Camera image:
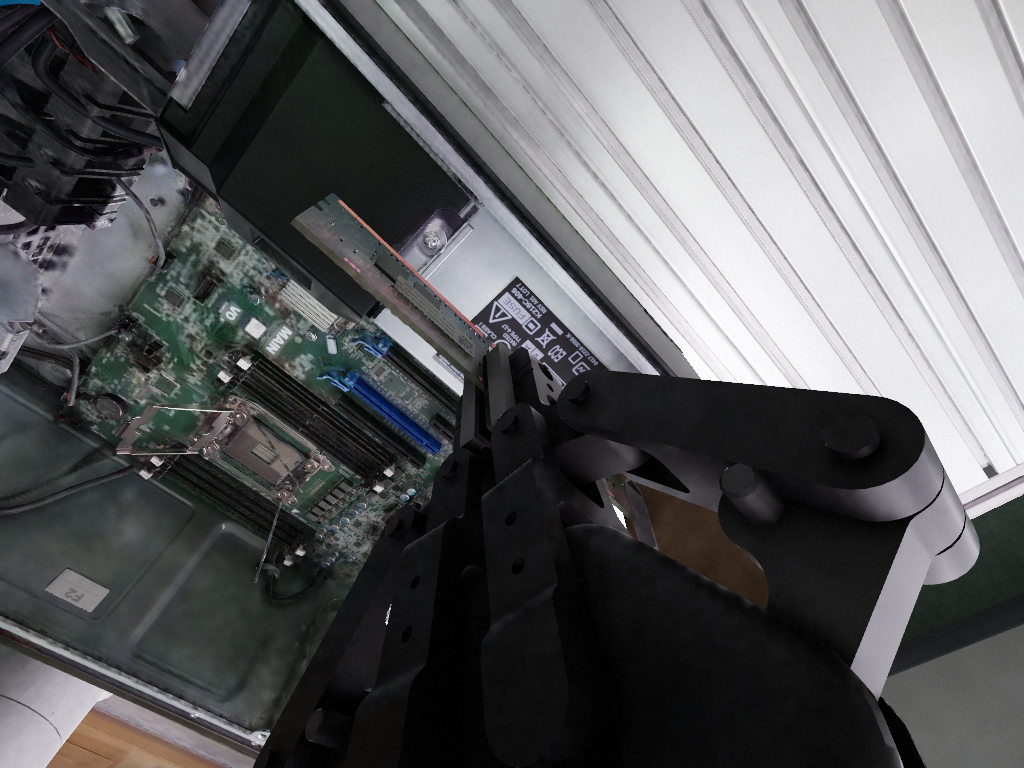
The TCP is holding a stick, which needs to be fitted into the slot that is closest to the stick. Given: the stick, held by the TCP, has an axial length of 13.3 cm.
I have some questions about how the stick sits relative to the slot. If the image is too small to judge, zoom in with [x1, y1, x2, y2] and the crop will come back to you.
[370, 310, 700, 640]
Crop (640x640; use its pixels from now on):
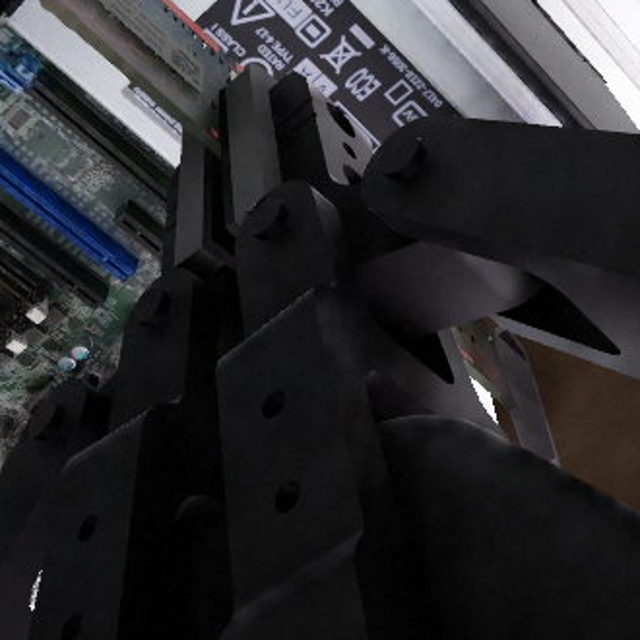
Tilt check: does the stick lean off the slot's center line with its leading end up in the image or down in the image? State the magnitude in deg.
Up, 0.3 degrees
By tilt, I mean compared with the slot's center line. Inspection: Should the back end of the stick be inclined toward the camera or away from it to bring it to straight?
The back end should be inclined 6.0° away from the camera.
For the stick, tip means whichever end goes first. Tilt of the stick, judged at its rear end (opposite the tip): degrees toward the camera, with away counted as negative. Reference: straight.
6.0°
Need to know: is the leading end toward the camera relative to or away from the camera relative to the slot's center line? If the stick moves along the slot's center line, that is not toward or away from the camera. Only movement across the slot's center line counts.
Away
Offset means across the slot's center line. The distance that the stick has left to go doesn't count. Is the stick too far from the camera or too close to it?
Too far from the camera, by 10.9 mm.
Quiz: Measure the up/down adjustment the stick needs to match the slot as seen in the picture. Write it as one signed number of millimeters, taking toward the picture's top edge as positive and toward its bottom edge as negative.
-2.7 mm
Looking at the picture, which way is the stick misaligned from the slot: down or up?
Up
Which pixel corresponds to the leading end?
[491, 345]
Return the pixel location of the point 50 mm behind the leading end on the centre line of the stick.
[318, 186]
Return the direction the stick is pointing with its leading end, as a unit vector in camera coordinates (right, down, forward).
[0.67, 0.61, 0.42]
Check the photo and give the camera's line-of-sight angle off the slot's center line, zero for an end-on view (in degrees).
50.5 degrees
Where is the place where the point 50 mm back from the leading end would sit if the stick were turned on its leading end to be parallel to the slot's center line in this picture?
[309, 176]
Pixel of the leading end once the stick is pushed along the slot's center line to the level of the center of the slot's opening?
[502, 354]
